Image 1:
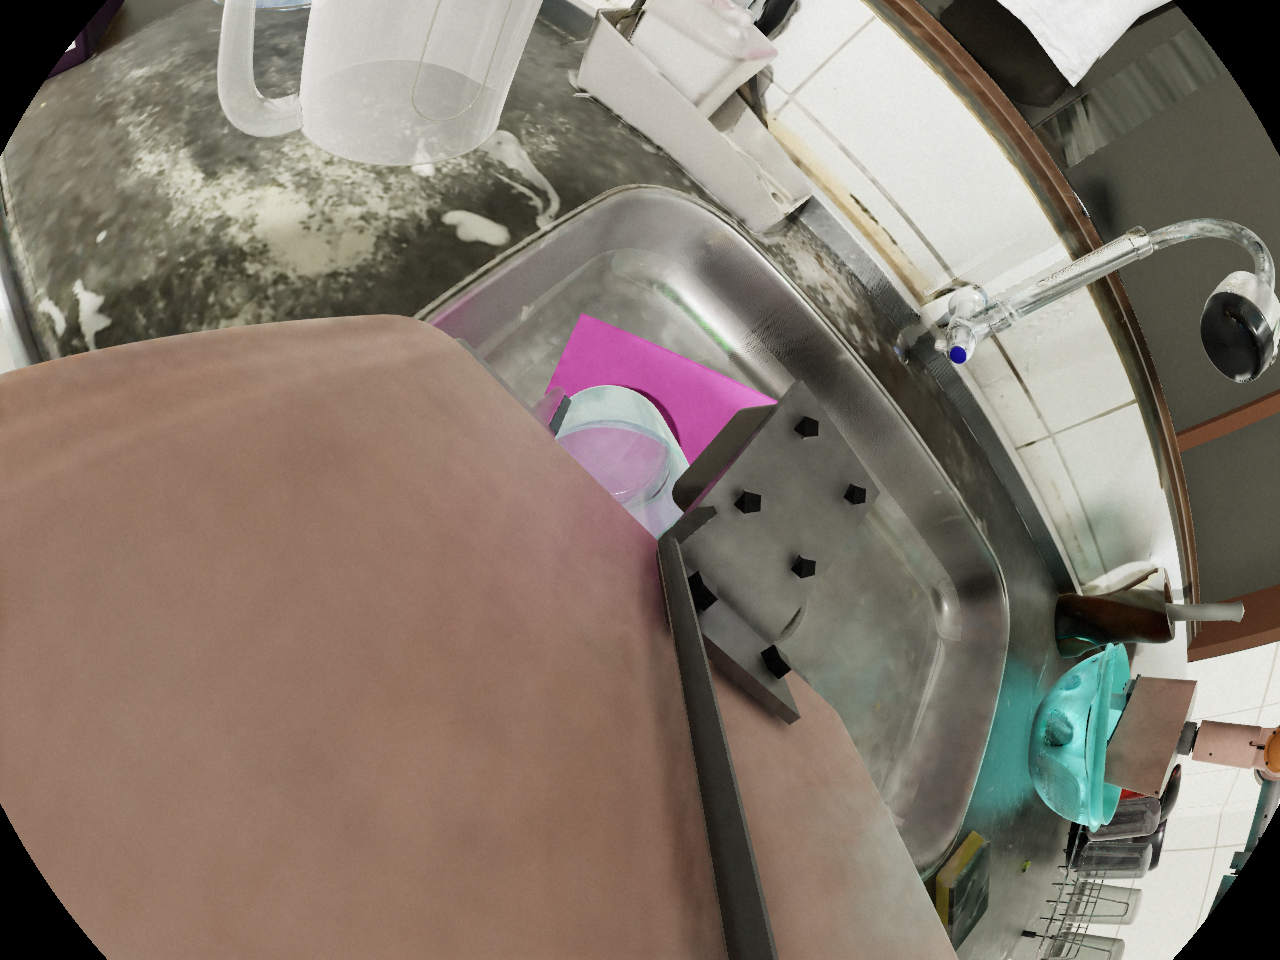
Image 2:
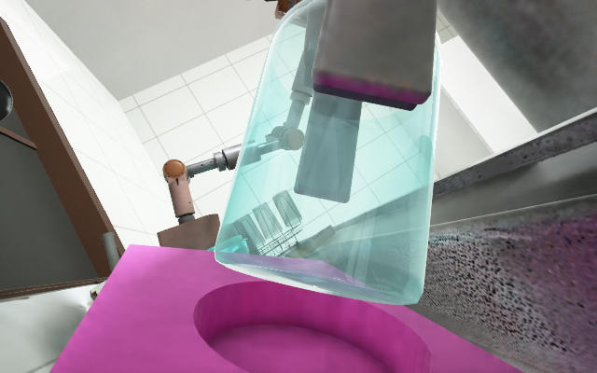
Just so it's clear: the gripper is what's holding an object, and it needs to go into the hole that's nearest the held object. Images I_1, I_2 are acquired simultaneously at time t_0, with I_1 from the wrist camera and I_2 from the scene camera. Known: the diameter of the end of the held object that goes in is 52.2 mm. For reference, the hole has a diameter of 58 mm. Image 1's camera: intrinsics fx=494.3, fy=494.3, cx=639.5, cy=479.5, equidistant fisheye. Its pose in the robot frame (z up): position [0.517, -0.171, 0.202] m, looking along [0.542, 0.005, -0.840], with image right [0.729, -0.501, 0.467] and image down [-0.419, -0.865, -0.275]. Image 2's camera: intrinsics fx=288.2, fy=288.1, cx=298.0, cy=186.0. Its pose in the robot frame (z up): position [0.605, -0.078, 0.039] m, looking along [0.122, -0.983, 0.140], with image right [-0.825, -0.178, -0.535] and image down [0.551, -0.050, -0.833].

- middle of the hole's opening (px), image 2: (310, 318)
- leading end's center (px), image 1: (607, 443)

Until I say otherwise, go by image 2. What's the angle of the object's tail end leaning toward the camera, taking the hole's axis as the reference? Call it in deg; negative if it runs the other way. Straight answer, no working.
-20

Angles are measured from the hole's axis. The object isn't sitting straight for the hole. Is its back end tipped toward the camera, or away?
Away
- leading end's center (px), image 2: (311, 285)

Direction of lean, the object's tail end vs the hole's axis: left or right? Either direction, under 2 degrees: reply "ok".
ok
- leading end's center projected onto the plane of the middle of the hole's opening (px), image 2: (305, 322)
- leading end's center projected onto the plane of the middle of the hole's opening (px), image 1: (612, 443)
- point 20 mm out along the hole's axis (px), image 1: (604, 452)

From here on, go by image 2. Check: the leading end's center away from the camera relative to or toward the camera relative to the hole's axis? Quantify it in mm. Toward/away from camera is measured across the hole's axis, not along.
toward, 3.1 mm
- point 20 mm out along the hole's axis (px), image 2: (323, 242)
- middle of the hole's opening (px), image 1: (614, 450)
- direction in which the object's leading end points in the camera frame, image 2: [-0.20, 0.91, -0.37]
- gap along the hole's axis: 9.2 mm

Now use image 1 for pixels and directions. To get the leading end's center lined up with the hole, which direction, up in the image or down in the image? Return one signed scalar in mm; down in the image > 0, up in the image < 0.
3.2

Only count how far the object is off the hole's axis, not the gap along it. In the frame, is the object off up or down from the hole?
up
